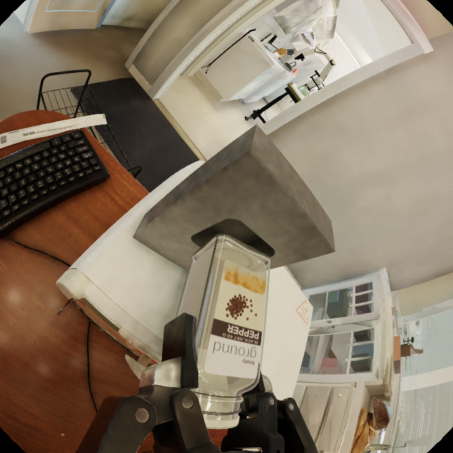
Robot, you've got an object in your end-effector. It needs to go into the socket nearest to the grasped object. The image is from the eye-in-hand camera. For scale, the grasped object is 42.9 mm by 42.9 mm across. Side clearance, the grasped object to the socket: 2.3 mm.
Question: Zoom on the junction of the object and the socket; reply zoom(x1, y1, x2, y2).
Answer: zoom(80, 130, 360, 410)
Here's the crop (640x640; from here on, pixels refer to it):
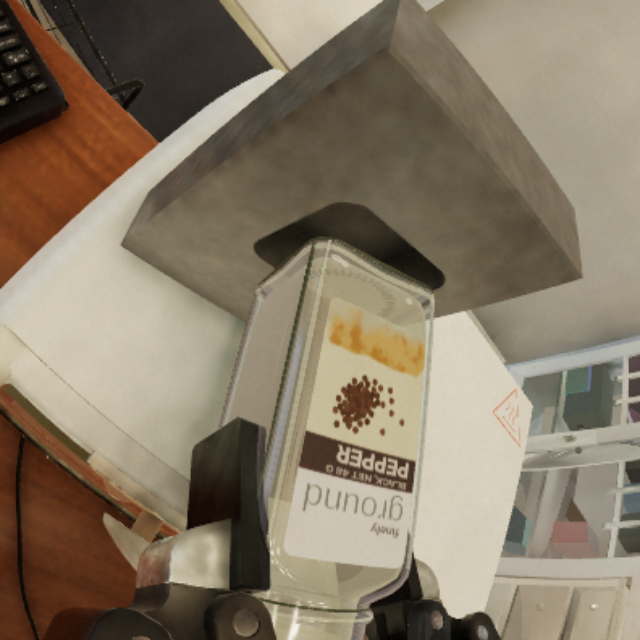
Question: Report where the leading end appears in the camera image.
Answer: (343, 288)
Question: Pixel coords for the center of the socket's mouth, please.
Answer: (347, 265)
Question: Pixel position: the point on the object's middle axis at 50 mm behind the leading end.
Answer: (314, 454)
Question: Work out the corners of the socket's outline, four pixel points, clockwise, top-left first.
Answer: (243, 246), (351, 193), (456, 284), (345, 314)
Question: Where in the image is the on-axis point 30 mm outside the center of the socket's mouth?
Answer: (327, 356)
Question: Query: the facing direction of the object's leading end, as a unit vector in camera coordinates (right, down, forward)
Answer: [0.16, -0.76, 0.63]
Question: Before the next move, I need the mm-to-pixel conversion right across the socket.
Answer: 3.3
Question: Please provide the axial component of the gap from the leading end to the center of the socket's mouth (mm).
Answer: 7.6 mm
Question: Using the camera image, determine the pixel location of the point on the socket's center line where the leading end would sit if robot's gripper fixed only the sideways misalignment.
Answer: (343, 287)
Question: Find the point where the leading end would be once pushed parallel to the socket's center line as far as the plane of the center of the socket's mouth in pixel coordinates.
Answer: (348, 267)
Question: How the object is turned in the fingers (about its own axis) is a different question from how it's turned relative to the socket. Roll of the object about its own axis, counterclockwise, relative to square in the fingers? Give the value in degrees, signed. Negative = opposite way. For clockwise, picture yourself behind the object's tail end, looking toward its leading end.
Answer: 9
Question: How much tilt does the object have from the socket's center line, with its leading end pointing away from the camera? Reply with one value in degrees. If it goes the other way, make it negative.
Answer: 2
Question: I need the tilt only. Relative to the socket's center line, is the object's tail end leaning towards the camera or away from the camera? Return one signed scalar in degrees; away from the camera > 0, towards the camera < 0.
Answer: -2
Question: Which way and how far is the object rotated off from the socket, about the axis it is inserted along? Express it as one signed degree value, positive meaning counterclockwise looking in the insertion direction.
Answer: +12°
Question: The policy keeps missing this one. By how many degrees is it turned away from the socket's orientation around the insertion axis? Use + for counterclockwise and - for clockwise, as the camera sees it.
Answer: 12°
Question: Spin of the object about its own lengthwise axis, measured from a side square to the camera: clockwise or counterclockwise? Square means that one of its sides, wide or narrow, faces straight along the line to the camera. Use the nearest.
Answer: Clockwise
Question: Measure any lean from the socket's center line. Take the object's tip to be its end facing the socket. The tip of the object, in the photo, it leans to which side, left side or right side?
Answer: left
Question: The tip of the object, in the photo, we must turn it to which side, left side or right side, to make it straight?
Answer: right
